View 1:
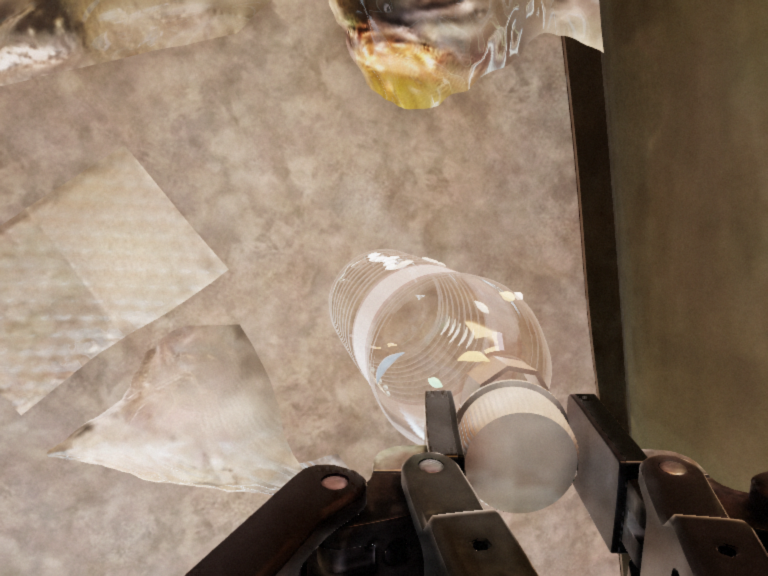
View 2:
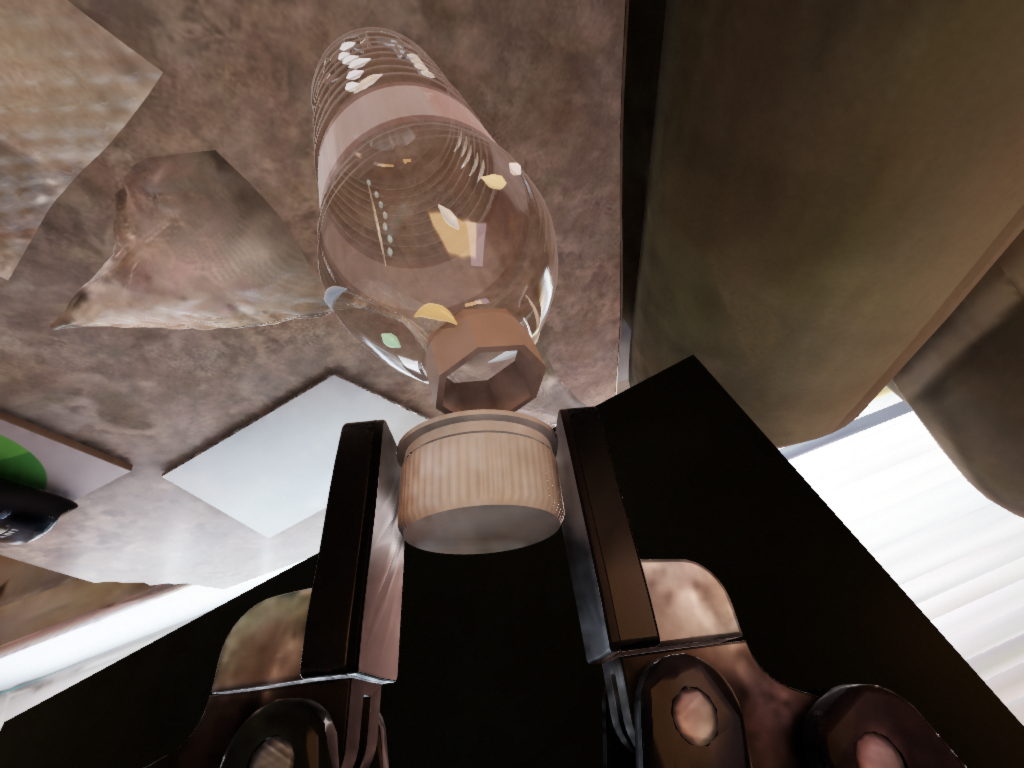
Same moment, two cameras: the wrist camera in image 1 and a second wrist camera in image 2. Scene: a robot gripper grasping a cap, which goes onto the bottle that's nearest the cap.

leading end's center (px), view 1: [509, 433]
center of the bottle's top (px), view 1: [513, 406]
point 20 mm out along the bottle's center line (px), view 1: [545, 432]
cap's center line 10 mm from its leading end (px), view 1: [516, 452]
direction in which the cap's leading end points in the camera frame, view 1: [0.02, -0.24, 0.97]
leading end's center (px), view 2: [479, 450]
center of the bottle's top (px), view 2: [491, 387]
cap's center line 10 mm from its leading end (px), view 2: [481, 501]
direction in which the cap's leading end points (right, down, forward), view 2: [-0.09, -0.81, 0.58]
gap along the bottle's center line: 1.2 cm
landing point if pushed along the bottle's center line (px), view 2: [463, 403]
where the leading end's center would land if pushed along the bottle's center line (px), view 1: [492, 417]
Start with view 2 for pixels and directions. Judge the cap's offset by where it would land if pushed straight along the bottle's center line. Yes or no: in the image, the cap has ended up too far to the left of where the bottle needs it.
Yes
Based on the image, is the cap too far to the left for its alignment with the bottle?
Yes
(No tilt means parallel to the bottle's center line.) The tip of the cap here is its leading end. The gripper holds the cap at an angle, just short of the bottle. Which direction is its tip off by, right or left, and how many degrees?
Right, 13 degrees
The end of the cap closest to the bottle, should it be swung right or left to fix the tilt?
It should be swung left.
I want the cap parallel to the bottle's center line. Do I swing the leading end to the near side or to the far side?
far side
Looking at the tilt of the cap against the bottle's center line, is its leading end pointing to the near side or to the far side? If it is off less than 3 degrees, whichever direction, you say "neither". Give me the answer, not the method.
near side
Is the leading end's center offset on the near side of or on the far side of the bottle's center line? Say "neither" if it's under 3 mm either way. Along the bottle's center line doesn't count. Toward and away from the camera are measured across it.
neither
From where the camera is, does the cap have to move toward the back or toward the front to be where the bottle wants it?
front
